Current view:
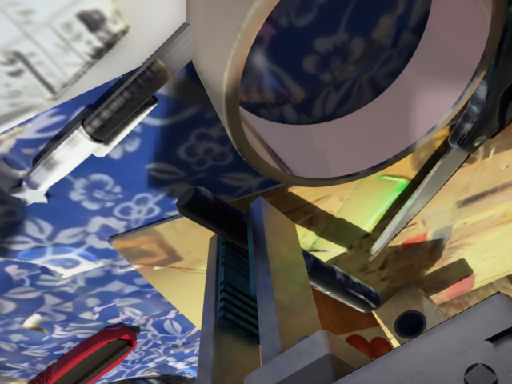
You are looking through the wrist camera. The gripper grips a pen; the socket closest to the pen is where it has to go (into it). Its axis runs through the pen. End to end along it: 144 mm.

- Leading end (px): (371, 302)
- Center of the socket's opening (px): (410, 324)
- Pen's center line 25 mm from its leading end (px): (349, 289)
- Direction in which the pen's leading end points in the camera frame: [0.67, 0.45, 0.59]
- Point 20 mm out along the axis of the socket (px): (400, 319)
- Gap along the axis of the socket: 78.7 mm
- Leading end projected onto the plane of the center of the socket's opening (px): (413, 326)
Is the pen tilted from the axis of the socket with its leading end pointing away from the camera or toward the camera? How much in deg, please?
7.4 degrees toward
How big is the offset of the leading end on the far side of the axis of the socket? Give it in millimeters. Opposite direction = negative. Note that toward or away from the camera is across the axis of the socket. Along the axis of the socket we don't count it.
-2.6
